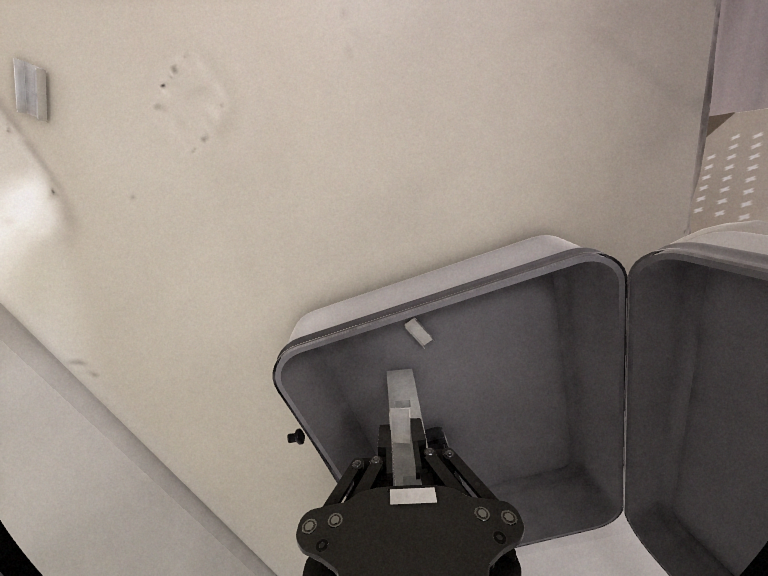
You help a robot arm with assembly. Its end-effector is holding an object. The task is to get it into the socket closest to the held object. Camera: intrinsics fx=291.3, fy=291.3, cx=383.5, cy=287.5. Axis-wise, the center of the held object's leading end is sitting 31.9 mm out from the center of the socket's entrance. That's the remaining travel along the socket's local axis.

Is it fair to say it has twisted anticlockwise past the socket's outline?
No
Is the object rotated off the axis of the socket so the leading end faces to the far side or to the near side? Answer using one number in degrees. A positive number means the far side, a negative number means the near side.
0
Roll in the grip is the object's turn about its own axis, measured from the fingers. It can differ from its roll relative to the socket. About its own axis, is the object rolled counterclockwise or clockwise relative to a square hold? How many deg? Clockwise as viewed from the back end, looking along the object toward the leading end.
8° clockwise
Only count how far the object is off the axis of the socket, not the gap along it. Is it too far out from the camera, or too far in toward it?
Too far out from the camera, 3.3 mm.
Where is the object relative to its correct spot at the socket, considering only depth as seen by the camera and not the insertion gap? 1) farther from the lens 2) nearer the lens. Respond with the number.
1
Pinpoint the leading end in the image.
[401, 446]
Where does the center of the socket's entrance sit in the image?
[413, 481]
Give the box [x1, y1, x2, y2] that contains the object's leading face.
[391, 441, 411, 452]
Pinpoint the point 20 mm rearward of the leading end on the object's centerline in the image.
[400, 425]
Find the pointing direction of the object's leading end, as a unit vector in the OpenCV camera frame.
[0.06, 0.90, 0.43]
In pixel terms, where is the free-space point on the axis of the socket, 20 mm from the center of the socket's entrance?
[412, 463]
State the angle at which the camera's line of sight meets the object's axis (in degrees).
36
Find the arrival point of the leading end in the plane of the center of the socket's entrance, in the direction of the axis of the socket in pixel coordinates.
[403, 477]
